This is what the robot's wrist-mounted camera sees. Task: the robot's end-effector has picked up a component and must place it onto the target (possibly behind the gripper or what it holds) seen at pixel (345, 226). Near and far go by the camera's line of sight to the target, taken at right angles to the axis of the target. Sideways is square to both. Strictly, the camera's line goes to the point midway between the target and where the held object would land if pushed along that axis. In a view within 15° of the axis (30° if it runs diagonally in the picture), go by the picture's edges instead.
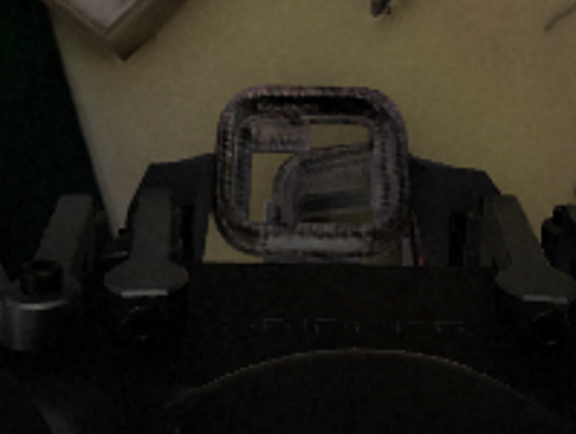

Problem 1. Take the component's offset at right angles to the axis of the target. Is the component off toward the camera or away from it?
away
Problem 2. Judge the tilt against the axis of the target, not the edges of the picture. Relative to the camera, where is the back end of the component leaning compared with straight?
Toward the camera
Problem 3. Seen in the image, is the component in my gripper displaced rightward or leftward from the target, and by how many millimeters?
Leftward, 1.5 mm
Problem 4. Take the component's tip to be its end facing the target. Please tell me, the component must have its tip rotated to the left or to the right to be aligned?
To the right.
